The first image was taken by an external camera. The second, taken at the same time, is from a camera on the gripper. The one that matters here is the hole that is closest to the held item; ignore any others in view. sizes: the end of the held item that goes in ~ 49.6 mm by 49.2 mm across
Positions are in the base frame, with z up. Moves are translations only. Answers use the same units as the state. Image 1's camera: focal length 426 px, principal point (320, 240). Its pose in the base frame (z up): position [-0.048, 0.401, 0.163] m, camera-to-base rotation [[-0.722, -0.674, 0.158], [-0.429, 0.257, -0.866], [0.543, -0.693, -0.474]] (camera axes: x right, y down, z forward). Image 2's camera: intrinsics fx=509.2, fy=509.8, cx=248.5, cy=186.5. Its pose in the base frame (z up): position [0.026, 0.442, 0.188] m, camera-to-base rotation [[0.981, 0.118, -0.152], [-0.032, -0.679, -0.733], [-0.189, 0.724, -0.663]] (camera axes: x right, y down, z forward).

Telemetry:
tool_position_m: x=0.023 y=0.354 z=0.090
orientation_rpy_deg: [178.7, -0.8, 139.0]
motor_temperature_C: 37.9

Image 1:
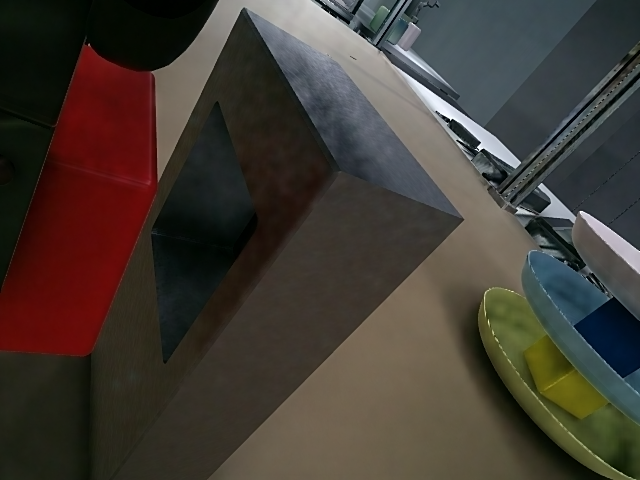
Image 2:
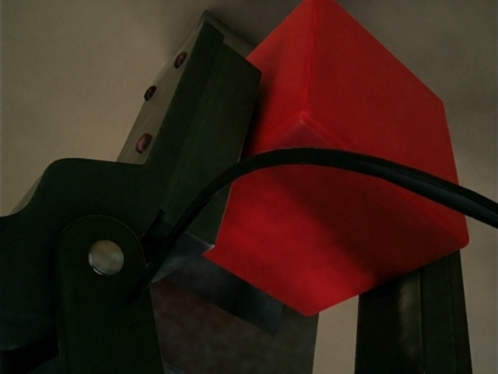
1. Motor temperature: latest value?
37.9 C
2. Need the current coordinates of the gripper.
x=0.023 y=0.354 z=0.090
